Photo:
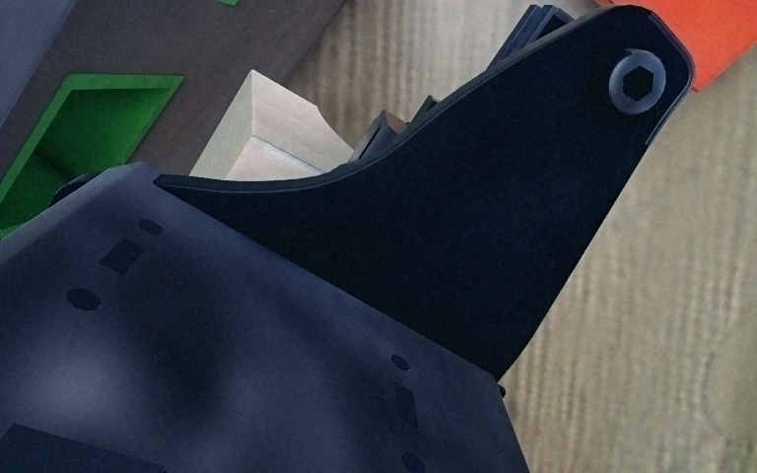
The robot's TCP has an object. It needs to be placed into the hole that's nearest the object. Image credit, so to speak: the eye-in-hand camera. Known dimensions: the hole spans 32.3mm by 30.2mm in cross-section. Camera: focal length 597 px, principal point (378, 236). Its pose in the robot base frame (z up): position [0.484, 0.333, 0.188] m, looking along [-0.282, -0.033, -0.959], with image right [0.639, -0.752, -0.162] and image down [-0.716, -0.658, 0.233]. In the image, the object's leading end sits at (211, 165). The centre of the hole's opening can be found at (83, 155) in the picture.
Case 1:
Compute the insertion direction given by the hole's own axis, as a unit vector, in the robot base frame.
[0.00, 1.00, 0.00]
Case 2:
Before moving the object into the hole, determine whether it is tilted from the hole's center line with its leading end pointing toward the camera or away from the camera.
Toward
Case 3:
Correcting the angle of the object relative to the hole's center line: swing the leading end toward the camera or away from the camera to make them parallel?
Away
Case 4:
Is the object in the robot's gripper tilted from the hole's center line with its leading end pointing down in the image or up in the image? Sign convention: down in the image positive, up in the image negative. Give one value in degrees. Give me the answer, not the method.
18
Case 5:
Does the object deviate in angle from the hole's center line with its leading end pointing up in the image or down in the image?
Down
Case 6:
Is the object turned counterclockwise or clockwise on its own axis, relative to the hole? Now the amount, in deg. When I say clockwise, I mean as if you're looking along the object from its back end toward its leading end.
Counterclockwise, 5°
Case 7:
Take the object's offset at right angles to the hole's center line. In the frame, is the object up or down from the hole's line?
It's up from the line in the frame.
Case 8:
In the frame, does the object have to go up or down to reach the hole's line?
It has to go down in the frame.
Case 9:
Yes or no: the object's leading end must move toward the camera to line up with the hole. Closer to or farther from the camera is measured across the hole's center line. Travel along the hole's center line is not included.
No
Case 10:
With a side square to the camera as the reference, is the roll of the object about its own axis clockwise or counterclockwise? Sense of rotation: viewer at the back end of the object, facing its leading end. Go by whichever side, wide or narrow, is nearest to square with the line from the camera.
Counterclockwise
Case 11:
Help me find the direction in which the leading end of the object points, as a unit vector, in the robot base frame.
[-0.11, 0.87, 0.48]
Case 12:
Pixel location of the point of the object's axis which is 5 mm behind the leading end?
(236, 177)
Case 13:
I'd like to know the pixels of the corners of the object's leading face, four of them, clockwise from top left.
(251, 67), (253, 132), (166, 273), (180, 189)
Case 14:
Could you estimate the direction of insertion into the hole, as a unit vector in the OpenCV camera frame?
[-0.75, -0.66, -0.03]
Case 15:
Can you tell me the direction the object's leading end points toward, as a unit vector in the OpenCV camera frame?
[-0.80, -0.39, -0.46]
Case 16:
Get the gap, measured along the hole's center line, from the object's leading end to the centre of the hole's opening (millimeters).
20 mm
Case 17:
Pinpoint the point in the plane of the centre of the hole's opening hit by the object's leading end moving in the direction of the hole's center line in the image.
(125, 91)
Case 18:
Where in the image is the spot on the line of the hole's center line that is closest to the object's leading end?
(165, 226)
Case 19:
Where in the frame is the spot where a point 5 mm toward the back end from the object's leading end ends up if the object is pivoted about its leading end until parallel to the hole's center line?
(232, 183)
